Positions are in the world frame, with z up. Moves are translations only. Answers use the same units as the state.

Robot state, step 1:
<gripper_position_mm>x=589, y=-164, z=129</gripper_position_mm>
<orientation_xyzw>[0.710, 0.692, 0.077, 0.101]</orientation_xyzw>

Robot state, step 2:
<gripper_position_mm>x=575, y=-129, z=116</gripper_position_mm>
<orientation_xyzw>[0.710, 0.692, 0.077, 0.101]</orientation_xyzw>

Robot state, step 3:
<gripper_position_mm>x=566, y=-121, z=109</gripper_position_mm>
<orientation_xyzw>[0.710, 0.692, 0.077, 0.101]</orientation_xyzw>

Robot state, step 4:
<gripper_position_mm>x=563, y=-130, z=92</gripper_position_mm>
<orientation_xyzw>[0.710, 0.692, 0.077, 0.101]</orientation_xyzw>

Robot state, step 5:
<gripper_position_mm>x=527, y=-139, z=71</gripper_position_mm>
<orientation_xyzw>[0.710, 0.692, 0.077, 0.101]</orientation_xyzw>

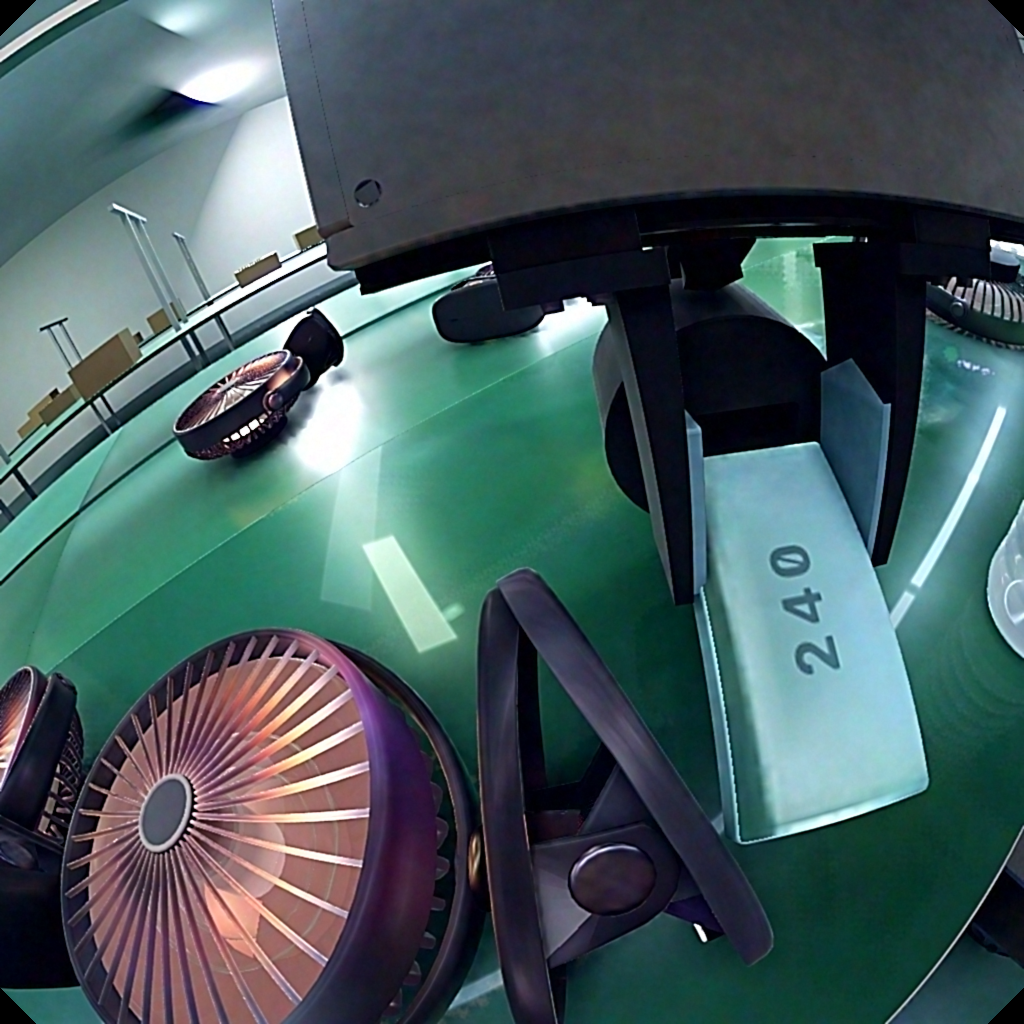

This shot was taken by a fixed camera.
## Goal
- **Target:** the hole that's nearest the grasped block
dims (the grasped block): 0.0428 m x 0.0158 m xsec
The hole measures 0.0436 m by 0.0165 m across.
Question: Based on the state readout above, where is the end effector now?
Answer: x=527, y=-139, z=71
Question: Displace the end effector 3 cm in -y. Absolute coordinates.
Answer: x=527, y=-169, z=71
